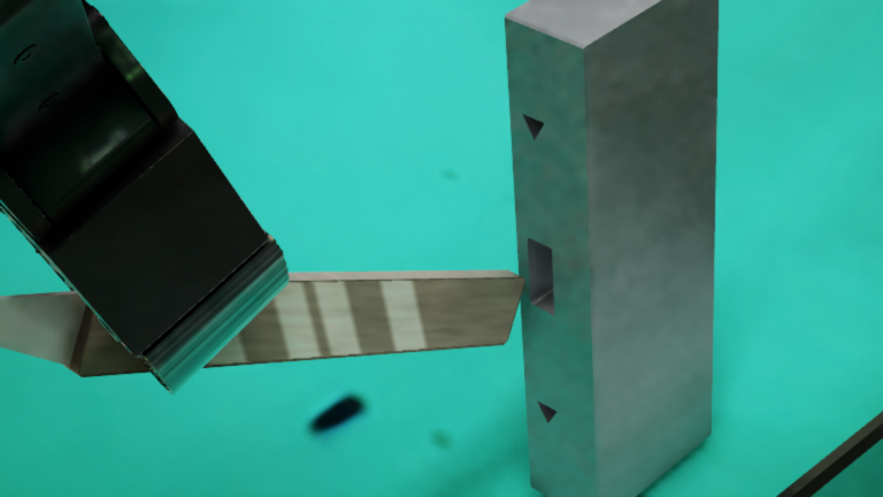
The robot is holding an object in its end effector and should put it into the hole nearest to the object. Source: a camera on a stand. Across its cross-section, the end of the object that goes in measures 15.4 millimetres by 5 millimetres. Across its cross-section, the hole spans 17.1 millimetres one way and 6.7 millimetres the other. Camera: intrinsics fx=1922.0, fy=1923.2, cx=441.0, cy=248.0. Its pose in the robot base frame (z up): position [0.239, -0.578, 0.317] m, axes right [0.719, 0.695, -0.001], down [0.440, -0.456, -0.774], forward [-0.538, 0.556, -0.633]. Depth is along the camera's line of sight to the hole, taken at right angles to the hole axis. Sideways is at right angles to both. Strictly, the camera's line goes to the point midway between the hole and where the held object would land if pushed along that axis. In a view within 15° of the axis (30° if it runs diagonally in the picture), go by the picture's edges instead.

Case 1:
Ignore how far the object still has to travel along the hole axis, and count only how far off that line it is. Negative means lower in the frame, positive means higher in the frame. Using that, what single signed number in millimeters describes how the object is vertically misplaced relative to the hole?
-1.3 mm
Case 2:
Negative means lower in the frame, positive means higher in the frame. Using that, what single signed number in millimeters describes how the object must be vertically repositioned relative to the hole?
+1.3 mm
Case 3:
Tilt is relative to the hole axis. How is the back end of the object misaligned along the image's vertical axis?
Tilted up
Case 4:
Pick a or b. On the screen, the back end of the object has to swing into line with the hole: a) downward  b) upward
a
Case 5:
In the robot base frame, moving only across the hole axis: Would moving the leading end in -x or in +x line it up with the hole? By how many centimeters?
+x, 0.39 cm
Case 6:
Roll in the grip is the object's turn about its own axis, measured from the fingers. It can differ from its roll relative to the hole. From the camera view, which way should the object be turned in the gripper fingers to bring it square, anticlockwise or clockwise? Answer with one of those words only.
clockwise
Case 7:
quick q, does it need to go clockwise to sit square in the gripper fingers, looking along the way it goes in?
yes
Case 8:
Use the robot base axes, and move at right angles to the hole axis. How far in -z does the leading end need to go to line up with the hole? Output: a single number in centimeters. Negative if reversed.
-0.72
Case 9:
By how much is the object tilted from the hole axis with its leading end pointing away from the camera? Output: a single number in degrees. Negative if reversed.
20
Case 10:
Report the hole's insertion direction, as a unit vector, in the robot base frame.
[0.00, 1.00, 0.00]
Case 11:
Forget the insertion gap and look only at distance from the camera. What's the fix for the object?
Move it toward the camera.
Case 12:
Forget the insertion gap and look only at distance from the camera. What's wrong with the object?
Too far from the camera.
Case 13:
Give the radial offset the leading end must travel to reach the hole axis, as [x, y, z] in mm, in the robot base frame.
[3.9, 0.0, 7.2]
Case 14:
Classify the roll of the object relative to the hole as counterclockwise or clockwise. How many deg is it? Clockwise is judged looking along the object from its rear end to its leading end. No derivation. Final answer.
Counterclockwise, 2°
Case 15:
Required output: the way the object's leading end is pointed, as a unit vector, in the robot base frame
[0.08, 0.88, -0.47]
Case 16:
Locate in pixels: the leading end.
(508, 306)
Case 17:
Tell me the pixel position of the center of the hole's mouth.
(540, 276)
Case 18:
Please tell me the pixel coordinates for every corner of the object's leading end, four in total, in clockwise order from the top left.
(509, 268), (526, 276), (508, 344), (490, 335)
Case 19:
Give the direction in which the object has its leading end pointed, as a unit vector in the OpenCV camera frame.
[0.67, 0.00, 0.75]
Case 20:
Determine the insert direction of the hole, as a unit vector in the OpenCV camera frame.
[0.69, -0.46, 0.56]
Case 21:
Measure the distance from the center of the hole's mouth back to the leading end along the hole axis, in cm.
0.53 cm
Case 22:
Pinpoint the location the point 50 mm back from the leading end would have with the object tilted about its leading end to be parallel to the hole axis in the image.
(333, 429)
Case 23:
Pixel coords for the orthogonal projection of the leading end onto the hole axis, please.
(523, 288)
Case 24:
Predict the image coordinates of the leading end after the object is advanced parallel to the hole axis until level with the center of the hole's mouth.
(525, 294)
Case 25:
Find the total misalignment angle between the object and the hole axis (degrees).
28°
